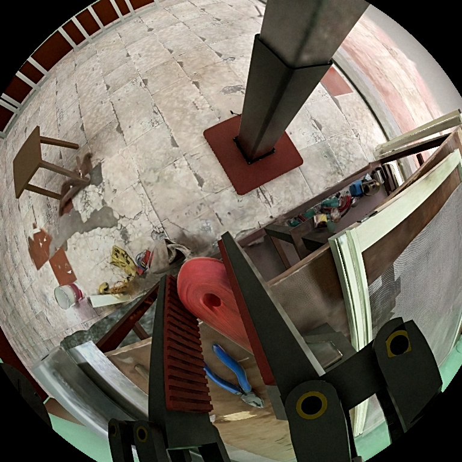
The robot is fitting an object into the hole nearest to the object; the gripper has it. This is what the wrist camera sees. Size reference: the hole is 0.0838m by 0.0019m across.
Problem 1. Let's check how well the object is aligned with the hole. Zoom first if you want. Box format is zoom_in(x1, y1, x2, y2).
zoom_in(180, 170, 430, 420)
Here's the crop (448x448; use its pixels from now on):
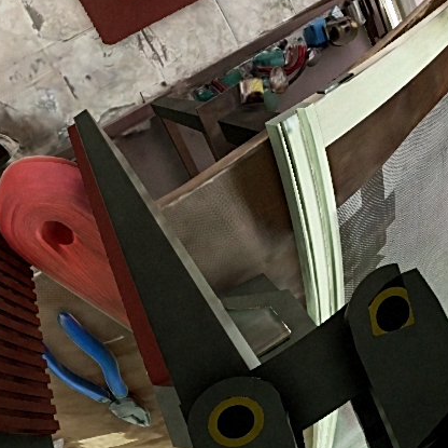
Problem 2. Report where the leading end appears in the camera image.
(237, 365)
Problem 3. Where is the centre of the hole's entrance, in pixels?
(238, 368)
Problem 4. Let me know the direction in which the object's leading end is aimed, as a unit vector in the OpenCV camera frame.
[0.57, 0.74, 0.36]
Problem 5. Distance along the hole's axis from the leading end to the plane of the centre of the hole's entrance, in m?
Unclear at this size: probably 0.0000 to 0.0260 m. A closer look would help.
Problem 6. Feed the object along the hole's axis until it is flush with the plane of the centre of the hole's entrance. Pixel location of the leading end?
(240, 370)
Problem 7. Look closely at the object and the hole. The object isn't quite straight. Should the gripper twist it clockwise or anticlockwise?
anticlockwise
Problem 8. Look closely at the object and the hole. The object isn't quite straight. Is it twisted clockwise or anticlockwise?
clockwise
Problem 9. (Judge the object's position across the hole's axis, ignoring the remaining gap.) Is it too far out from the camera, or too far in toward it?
Too far in toward the camera, 1.4 mm.
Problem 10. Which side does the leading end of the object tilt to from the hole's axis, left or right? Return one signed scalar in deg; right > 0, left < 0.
+7
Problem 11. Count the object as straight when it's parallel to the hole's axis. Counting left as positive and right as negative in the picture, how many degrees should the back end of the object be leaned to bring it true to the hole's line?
-7°
